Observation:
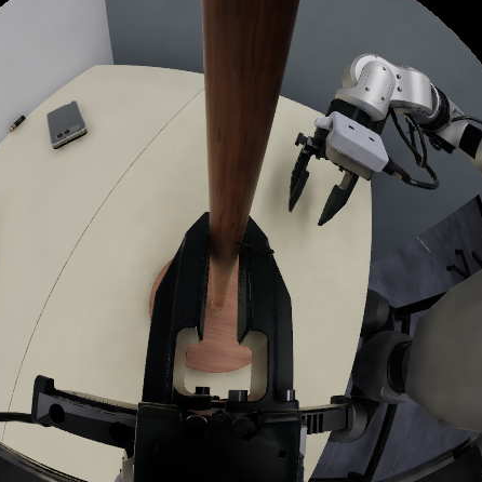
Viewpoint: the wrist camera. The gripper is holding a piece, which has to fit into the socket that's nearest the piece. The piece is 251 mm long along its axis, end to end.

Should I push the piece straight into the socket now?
Not yet. Tilt the piece's top 6° right and 3° up in the image, pivoting on its leading end. Then push it straight in.
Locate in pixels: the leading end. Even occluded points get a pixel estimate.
[218, 301]
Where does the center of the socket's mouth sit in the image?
[216, 305]
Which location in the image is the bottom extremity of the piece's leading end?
[218, 307]
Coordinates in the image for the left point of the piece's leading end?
[212, 301]
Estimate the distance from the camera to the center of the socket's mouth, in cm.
25.3 cm
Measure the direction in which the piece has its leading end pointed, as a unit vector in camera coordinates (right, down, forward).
[0.01, 0.26, 0.96]
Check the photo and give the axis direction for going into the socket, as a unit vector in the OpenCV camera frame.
[-0.09, 0.31, 0.95]
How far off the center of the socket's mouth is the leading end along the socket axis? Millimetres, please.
Hard to tell from nearly end-on: about 0 to 24 mm. A side view would help.
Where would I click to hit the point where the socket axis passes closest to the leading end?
[219, 301]
